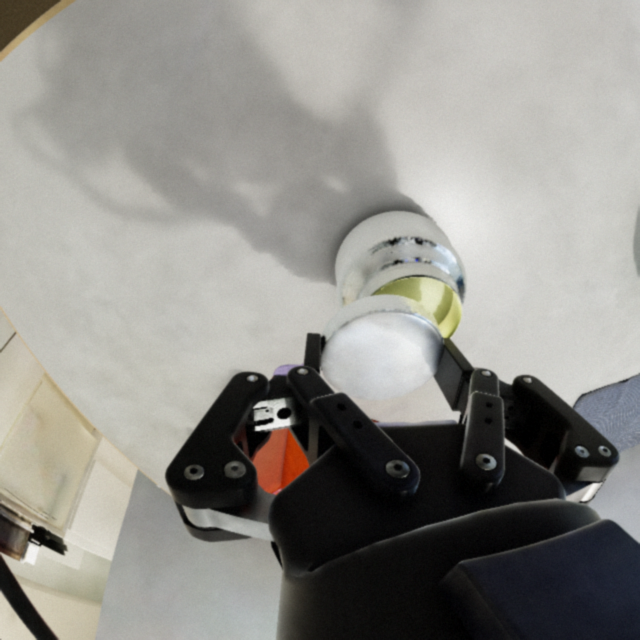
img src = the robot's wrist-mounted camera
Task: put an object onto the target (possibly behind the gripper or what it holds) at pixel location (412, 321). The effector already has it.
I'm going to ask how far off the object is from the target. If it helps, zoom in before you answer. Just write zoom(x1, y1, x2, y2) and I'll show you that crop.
zoom(260, 170, 530, 440)
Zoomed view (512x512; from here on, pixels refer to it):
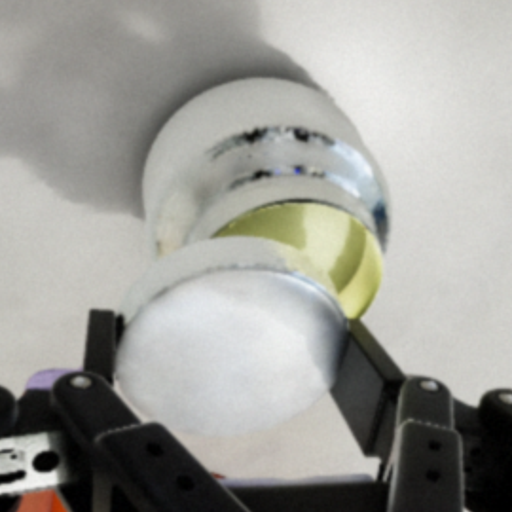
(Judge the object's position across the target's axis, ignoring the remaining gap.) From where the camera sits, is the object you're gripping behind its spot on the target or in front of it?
Behind
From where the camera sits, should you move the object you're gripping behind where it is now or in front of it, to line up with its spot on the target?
In front
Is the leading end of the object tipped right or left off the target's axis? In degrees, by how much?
1° left
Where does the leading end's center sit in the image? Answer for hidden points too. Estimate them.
[228, 331]
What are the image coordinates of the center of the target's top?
[288, 287]
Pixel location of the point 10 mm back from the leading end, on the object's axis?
[233, 357]
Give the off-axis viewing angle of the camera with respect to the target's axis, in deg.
41
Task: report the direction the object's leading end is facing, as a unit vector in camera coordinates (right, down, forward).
[0.02, -0.61, 0.79]
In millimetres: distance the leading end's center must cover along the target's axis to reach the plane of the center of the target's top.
9.3 mm
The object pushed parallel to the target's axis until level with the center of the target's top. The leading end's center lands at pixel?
[225, 309]
